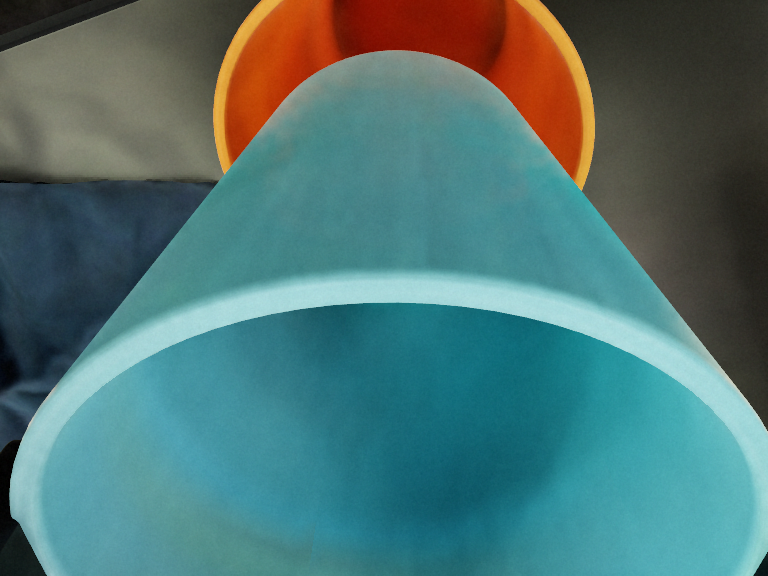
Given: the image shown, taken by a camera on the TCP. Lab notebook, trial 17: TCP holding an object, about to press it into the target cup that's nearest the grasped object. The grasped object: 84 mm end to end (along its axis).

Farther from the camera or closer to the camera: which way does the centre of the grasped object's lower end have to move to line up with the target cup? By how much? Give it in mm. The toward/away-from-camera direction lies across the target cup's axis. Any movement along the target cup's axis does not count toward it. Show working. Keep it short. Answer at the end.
Leading end at [396, 185], target cup at [400, 151]
Gap along the axis ≈ 8.9 mm
Pushed straight in, it lands at [399, 163]
Its miss has a component of 12.4 px farther from the camera
Scale that way ≈ 4.26 px/mm
Offset = 12.4 / 4.26 = 2.9 mm
So: Closer, 2.9 mm

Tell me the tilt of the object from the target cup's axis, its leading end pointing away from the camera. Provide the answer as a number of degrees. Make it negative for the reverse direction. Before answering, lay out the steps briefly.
Leading end at [396, 185]
50 mm back along its center line: [394, 356]
If it were straight, that would be at [370, 362]
The difference has a component of 8.6 px closer to the camera
At about 4.89 px/mm, that's 8.6 / 4.89 = 1.8 mm
Its tail end leans asin(1.8 / 50) = 2° that way, so its leading end points farther from the camera
So: 2

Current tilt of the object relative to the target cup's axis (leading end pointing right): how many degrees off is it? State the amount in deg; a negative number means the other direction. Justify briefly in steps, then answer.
Leading end at [396, 185]
50 mm back along its center line: [394, 356]
If it were straight, that would be at [370, 362]
The difference has a component of 22.7 px right
At about 6.89 px/mm, that's 22.7 / 6.89 = 3.3 mm
Its tail end leans asin(3.3 / 50) = 4° that way, so its leading end points left
So: -4

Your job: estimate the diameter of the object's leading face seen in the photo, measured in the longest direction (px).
277 px

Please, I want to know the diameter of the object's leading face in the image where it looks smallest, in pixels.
245 px

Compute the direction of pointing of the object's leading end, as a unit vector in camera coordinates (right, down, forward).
[0.02, -0.61, 0.79]

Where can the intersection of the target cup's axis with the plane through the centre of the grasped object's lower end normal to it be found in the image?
[397, 172]

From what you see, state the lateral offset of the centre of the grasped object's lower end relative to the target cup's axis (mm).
2.9 mm
